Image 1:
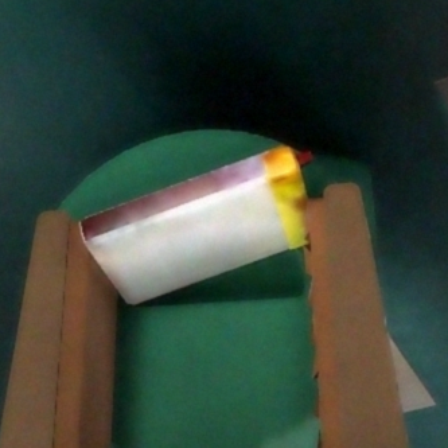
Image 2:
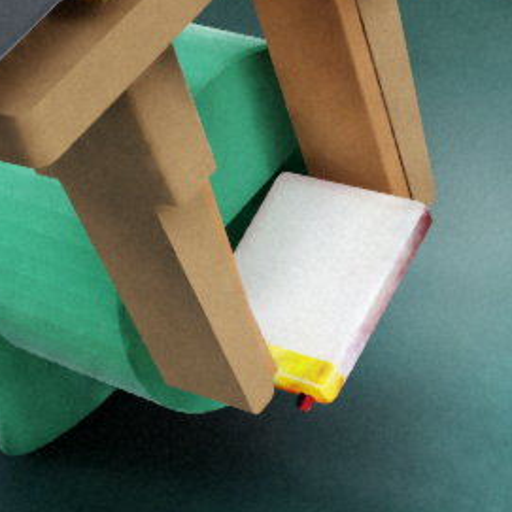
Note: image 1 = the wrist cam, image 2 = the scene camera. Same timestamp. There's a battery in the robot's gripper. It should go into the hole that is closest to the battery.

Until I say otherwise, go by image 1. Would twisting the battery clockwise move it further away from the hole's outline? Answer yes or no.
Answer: No

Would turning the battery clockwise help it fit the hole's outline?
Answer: Yes.

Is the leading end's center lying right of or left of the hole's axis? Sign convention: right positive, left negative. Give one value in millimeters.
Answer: +4.3

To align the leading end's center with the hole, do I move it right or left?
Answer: Left

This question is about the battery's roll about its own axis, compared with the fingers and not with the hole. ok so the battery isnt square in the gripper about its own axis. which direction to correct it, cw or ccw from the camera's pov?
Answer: cw

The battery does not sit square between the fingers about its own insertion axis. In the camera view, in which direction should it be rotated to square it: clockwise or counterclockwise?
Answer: Clockwise

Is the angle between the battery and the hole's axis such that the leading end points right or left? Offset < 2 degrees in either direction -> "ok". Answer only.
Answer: ok

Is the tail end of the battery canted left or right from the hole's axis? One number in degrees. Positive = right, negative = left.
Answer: -1

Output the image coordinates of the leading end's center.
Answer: x=220, y=264

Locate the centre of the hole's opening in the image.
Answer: x=192, y=277

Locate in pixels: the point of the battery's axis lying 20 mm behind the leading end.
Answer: x=186, y=190

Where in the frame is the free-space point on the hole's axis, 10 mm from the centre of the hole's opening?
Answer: x=176, y=244

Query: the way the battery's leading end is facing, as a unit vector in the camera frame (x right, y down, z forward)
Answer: [0.26, 0.59, 0.76]

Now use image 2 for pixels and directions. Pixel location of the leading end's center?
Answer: x=233, y=263

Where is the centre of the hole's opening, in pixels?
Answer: x=245, y=233

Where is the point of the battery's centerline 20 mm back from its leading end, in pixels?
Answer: x=369, y=305

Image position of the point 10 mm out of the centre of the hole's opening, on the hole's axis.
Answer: x=311, y=253

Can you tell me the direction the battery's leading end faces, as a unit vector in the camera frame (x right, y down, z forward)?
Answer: [-0.70, -0.26, 0.67]

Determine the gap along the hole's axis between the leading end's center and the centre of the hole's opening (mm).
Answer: 0.5 mm

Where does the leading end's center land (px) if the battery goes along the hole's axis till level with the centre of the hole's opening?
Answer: x=230, y=262

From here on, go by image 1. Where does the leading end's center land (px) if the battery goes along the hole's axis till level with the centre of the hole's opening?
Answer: x=220, y=265

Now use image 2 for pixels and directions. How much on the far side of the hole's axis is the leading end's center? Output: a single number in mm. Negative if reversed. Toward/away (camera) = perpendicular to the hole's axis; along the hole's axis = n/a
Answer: -1.3

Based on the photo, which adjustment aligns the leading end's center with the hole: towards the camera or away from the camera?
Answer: Away
